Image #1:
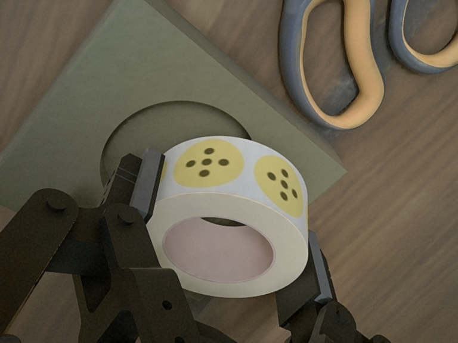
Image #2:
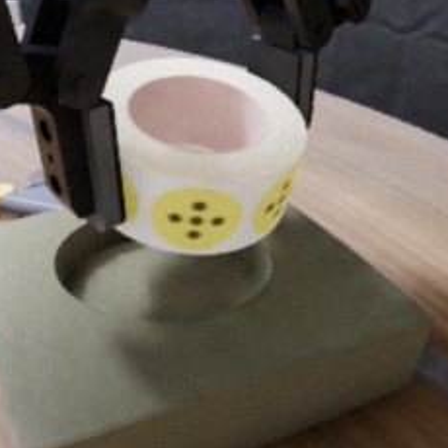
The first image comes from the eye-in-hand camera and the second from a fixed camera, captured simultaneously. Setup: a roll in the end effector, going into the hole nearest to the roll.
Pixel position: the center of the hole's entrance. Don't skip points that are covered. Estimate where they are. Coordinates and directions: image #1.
(180, 172)

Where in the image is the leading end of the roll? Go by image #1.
(227, 195)

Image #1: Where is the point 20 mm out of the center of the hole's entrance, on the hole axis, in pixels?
(183, 200)

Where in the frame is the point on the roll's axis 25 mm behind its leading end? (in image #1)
(219, 246)

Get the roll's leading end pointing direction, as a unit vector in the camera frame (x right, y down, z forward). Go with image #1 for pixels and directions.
[0.12, -0.70, 0.71]

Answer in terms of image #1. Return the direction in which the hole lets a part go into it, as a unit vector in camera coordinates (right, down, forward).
[-0.14, -0.55, 0.82]

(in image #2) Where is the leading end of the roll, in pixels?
(187, 180)

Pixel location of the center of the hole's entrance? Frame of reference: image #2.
(162, 254)

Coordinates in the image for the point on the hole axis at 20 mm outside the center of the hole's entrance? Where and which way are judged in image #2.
(163, 196)

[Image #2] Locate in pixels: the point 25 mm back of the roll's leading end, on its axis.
(196, 117)

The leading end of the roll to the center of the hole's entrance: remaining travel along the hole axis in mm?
18.0 mm

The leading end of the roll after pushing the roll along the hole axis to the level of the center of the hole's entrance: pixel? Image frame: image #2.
(185, 229)

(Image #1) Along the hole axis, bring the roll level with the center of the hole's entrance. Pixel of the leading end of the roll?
(221, 171)

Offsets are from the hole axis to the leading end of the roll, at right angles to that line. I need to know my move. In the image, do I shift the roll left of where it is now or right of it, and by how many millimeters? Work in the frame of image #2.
Left of it, 7.1 mm

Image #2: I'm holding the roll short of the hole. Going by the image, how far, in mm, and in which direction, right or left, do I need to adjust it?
7.1 mm, left

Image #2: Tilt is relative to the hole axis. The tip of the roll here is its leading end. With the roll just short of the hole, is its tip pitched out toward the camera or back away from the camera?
Back away from the camera

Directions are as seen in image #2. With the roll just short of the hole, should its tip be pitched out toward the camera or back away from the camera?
Out toward the camera

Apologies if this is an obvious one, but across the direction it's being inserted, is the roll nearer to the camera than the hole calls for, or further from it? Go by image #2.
further

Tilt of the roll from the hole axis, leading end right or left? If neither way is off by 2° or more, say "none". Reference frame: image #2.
Left

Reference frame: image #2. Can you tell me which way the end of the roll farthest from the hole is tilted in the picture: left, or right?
Right
